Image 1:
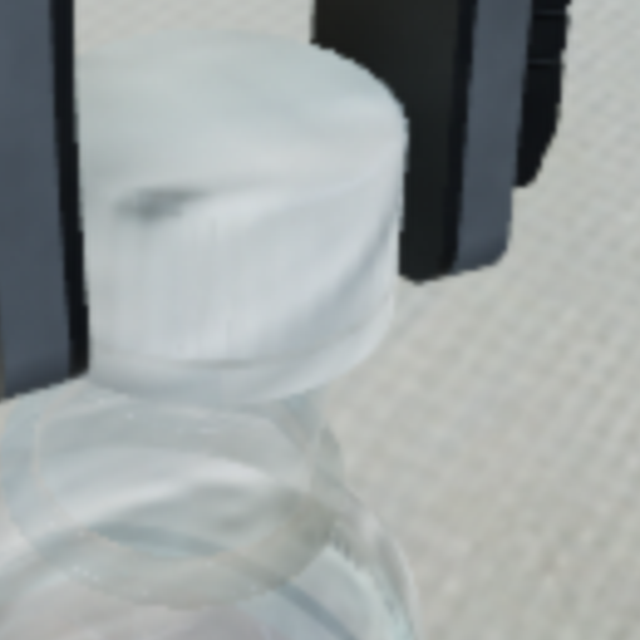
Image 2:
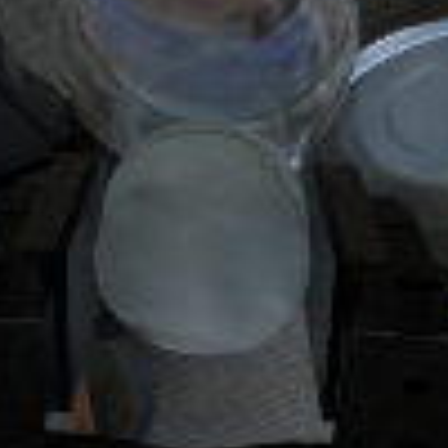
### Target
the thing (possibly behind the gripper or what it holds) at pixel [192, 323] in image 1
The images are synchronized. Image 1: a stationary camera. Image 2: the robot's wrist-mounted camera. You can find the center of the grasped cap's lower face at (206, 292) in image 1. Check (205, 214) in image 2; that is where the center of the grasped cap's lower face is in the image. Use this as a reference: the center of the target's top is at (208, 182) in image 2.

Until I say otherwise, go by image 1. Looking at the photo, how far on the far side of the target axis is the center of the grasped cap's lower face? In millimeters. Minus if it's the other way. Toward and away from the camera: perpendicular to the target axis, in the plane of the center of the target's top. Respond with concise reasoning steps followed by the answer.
Image 1: leading end at (206, 292), target at (192, 323)
Image 2: leading end at (205, 214), target at (208, 182)
Let g be the gap along the axis, d the offset away from image 1's camera, and s the offset to the right in image 1
s ≈ 0.7 mm
In image 1 it looks 2.6 mm out along the axis: 0.76 g + 0.65 d = 2.6
In image 2 it looks 4.8 mm out along the axis: 0.6 g - 0.66 d + 0.45 s = 4.8
Solving: g = 5.2 mm, d = -2.1 mm
=> -2.1

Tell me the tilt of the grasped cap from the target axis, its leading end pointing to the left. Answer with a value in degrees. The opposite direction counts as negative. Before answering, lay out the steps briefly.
Leading end at (206, 292)
10 mm back along its center line: (208, 181)
If it were straight, that would be at (224, 191)
The difference has a component of 17.1 px to the left
At about 12.84 px/mm, that's 17.1 / 12.84 = 1.3 mm
Its tail end leans asin(1.3 / 10) = 7° that way, so its leading end points to the right
=> -7

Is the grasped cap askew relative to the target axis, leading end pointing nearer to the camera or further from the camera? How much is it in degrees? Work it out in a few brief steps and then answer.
If it were straight, the grasped cap would be seen about 50° from end-on
It's seen about 58° from end-on
Its tail end leans 58 - 50 = 8° further from the camera, so its leading end points nearer to the camera
=> 8° nearer
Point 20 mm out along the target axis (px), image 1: (227, 122)
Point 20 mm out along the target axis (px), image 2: (209, 269)
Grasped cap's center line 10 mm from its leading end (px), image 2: (202, 248)
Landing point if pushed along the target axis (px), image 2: (204, 193)
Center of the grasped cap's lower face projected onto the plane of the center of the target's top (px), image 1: (198, 340)
